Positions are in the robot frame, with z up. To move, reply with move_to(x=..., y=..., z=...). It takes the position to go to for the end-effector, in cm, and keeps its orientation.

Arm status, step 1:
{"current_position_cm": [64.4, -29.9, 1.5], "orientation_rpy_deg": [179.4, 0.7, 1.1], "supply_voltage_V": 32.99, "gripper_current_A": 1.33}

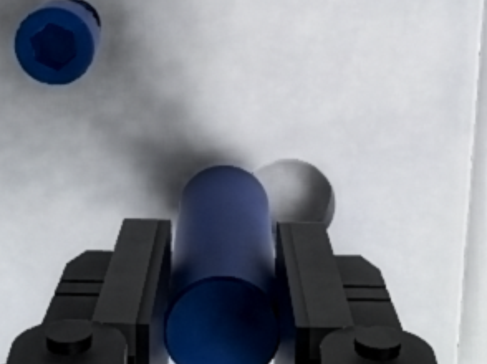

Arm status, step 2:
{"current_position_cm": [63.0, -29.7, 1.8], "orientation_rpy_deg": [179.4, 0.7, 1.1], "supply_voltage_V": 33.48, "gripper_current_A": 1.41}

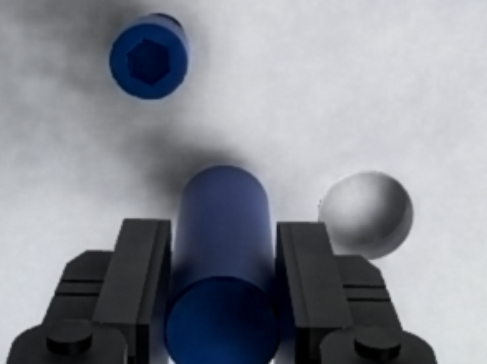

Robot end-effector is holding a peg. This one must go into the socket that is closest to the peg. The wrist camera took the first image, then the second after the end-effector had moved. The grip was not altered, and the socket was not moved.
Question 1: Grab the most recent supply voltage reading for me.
33.48 V
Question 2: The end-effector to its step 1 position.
move_to(x=64.4, y=-29.9, z=1.5)
